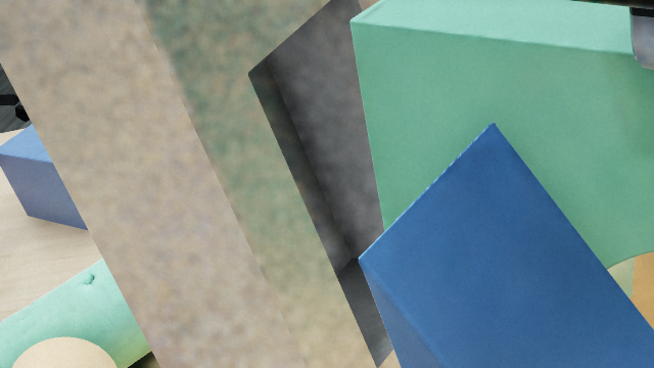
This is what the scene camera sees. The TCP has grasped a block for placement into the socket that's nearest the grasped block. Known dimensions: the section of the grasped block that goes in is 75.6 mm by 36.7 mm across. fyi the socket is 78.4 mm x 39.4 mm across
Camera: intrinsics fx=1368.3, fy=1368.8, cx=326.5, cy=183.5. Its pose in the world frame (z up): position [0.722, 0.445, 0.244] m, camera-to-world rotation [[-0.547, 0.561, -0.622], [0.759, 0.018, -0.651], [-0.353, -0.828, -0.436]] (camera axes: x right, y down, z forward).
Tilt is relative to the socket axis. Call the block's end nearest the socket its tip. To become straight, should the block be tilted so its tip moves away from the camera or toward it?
It should be tilted so its tip moves away from the camera.
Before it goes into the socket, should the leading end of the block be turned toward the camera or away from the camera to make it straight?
away
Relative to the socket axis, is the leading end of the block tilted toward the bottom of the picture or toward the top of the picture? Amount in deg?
Up, 9 degrees
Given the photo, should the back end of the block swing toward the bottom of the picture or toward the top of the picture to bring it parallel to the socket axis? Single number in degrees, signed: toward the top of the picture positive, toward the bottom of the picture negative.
9
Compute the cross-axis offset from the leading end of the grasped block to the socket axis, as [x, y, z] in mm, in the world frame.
[-1.4, 0.0, -8.3]
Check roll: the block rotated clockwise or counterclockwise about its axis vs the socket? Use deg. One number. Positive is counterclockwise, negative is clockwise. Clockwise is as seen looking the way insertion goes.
-7
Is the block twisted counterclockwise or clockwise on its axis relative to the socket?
Clockwise
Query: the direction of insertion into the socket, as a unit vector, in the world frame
[0.00, -1.00, 0.00]
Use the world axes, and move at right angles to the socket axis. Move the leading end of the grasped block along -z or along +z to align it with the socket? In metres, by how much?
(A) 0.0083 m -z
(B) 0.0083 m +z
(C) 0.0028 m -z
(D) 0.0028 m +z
A
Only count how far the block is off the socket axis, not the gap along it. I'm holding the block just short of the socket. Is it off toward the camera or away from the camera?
It's off toward the camera.
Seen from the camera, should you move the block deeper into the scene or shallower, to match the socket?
Deeper
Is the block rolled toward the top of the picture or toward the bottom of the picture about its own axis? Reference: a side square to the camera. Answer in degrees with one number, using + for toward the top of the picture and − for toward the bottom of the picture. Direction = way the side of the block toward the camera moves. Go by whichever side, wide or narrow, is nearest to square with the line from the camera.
-32
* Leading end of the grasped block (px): (424, 151)
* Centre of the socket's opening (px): (364, 178)
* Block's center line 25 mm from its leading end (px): (527, 170)
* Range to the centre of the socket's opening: 30.8 cm
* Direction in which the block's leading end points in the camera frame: [-0.78, -0.17, 0.60]
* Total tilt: 9 degrees
